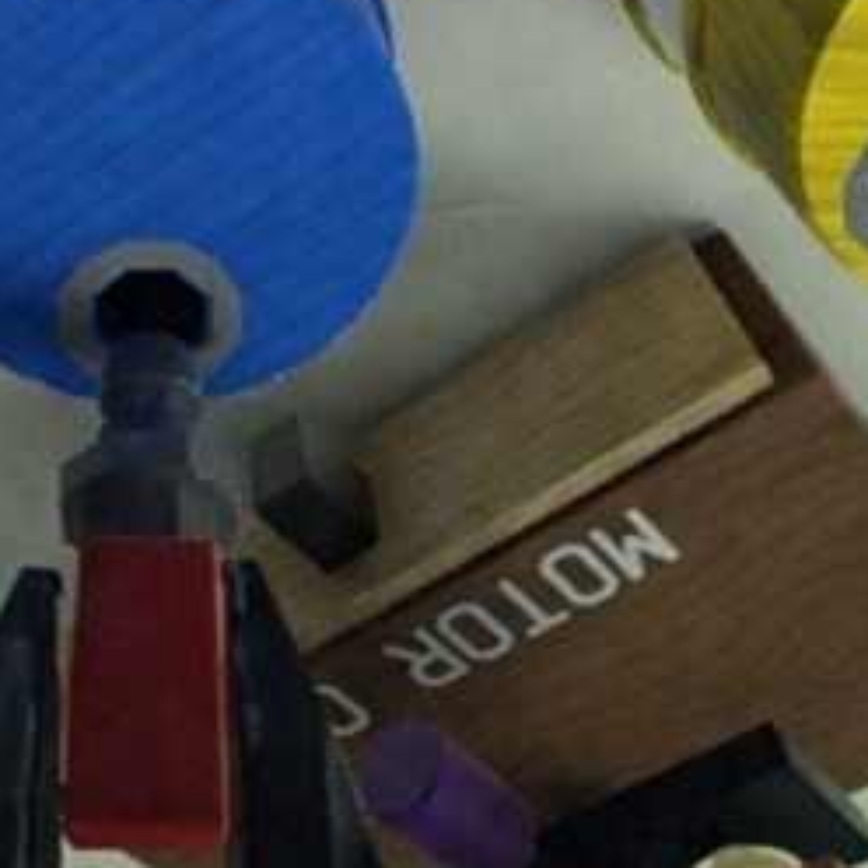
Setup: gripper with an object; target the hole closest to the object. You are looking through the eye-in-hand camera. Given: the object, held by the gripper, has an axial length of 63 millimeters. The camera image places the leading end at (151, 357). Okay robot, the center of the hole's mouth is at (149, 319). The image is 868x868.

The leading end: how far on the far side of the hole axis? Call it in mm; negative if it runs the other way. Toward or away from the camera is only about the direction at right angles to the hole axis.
3.6
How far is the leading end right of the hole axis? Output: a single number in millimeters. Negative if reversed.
0.1
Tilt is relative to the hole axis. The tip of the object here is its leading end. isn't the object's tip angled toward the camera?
yes
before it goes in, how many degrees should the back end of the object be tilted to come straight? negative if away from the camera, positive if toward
+10°
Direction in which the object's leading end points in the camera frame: [0.00, -0.72, 0.69]
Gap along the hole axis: 2.8 mm
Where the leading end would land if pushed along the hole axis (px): (151, 344)
